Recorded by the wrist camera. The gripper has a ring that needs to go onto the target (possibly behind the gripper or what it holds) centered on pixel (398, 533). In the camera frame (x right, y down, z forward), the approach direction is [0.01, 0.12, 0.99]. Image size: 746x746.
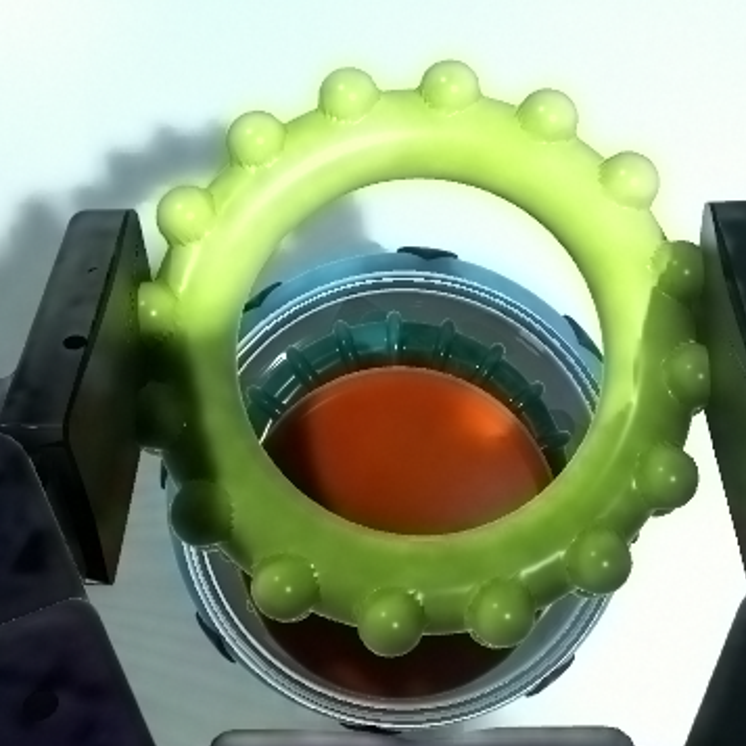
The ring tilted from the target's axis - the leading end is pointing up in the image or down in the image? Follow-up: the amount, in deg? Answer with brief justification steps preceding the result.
Leading end at x=419, y=362
10 mm back along its center line: x=421, y=347
If it were straight, that would be at x=420, y=358
The difference has a component of 11.0 px up in the image
At about 8.94 px/mm, that's 11.0 / 8.94 = 1.2 mm
Its tail end leans asin(1.2 / 10) = 7° that way, so its leading end points down in the image
=> down, 7°

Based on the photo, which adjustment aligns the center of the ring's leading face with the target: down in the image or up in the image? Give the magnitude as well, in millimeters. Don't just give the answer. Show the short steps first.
Leading end at x=419, y=362, target at x=398, y=533
Gap along the axis ≈ 4.9 mm
Pushed straight on, it lands at x=419, y=363
Its miss has a component of 169.3 px up in the image
Scale that way ≈ 8.29 px/mm
Offset = 169.3 / 8.29 = 20.4 mm
=> down, 20.4 mm
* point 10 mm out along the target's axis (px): x=398, y=540
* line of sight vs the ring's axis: 9°
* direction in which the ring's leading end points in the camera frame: [0.01, 0.24, 0.97]
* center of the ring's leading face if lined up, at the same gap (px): x=398, y=536
